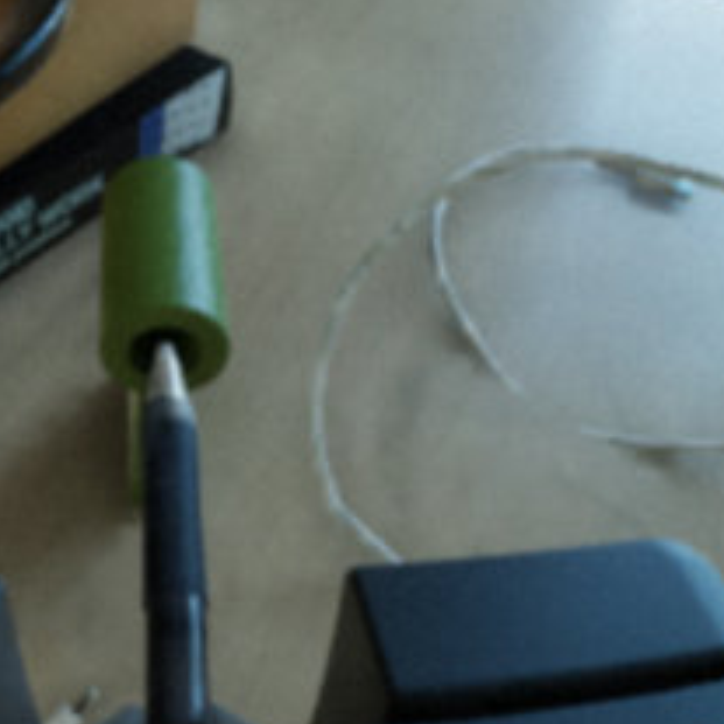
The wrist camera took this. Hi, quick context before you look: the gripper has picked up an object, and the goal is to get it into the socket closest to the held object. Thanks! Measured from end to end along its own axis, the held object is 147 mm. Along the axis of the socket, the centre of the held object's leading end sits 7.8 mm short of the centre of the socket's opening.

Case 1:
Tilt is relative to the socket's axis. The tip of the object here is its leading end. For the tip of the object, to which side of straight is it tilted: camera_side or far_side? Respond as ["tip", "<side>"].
["tip", "camera_side"]

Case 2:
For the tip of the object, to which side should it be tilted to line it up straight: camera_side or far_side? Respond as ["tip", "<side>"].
["tip", "far_side"]

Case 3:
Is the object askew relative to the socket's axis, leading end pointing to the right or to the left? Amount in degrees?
Right, 1°

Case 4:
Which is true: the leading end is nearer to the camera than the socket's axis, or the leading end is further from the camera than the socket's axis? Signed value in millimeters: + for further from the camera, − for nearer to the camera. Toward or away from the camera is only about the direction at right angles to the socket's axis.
-9.9

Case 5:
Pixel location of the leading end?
x=165, y=347

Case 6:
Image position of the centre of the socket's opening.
x=164, y=353

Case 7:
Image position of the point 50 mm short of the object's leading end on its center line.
x=169, y=566

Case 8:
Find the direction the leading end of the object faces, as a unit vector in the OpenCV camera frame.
[-0.01, -0.63, 0.77]

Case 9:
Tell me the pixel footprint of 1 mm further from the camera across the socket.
3.3

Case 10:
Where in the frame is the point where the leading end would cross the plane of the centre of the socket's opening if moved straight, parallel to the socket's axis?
x=164, y=319
